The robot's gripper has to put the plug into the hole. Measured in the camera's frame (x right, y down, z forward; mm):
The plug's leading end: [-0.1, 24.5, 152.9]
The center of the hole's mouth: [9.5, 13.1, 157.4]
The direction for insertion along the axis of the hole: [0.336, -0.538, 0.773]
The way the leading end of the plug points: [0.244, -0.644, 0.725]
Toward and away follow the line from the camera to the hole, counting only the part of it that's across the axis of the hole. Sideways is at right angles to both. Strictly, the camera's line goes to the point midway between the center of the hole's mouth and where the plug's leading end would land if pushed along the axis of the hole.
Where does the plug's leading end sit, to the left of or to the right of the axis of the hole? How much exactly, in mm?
Left, 3.2 mm
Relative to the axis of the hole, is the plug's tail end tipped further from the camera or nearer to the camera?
Further
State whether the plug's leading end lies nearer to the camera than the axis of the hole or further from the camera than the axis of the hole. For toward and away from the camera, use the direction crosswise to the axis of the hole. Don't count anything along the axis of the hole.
Further
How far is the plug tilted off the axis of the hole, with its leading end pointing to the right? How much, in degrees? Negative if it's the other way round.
-7
